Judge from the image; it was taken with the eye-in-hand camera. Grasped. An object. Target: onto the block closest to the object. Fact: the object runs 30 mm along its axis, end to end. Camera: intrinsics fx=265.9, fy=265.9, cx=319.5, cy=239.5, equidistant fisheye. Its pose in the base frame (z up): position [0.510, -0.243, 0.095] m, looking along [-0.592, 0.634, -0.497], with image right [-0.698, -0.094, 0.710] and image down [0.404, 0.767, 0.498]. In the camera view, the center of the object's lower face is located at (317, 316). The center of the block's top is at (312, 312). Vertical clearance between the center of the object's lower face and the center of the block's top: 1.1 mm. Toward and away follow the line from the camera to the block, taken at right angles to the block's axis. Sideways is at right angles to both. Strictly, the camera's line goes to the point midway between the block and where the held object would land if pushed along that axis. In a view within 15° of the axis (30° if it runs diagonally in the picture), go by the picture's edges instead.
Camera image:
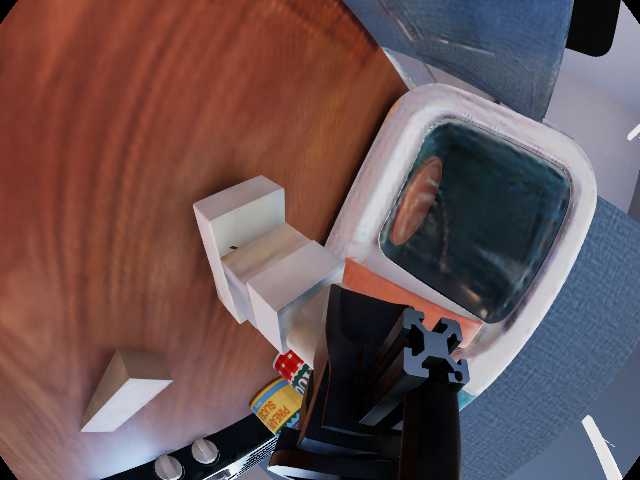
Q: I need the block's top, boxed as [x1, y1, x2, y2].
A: [276, 261, 346, 356]

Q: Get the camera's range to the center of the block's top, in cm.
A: 9.3 cm

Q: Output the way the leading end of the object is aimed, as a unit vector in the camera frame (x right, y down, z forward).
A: [-0.72, -0.49, 0.49]

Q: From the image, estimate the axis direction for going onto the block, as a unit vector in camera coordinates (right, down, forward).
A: [-0.71, -0.50, 0.50]

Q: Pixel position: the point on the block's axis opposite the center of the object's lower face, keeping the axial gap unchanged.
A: (315, 314)

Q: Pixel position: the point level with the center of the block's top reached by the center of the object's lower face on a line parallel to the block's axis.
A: (314, 314)

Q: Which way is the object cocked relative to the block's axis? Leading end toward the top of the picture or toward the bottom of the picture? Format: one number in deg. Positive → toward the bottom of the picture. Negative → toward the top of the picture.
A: 1

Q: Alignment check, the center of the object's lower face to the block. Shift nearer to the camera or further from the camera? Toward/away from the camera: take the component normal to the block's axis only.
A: Nearer

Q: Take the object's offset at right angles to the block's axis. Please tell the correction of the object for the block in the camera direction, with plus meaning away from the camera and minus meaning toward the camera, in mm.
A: -2.5 mm

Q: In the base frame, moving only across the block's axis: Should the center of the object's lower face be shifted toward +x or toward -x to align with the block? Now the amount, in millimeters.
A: 1.2 mm +x

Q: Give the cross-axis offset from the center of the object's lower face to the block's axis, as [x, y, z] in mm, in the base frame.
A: [1.2, -2.2, 0.0]

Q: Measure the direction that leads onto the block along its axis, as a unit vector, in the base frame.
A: [0.00, 0.00, -1.00]

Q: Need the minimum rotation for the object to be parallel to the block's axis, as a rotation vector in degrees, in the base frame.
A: [0, 1, 0]

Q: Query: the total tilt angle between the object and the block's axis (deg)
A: 1
